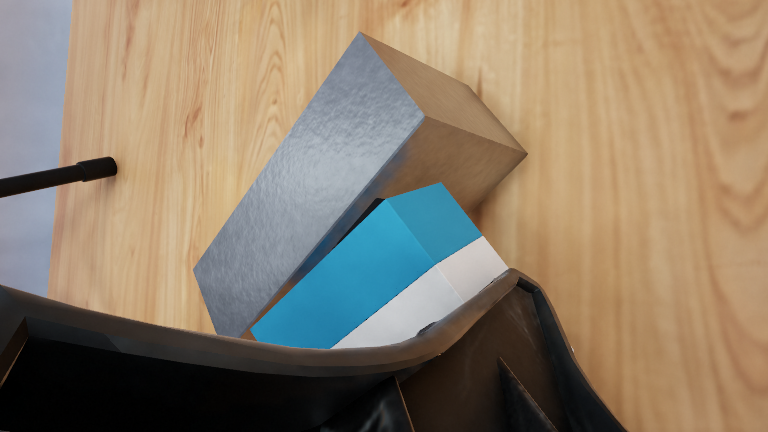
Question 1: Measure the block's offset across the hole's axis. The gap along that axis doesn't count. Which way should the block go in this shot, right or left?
It should go right.
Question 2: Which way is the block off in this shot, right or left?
It's off to the left.
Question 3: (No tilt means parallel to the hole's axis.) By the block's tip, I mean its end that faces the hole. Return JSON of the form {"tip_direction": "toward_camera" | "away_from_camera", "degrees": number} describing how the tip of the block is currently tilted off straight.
{"tip_direction": "toward_camera", "degrees": 17}
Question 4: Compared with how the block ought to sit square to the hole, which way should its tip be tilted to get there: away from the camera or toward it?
Away from the camera
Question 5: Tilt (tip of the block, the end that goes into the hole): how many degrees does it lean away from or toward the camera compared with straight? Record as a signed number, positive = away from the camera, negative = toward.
-17°
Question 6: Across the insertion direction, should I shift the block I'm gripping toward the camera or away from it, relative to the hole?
I should shift it away from the camera.
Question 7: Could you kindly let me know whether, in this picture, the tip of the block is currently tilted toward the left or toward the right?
The tip is tilted toward the left.
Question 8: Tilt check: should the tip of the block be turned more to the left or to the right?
right
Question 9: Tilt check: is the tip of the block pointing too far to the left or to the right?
left
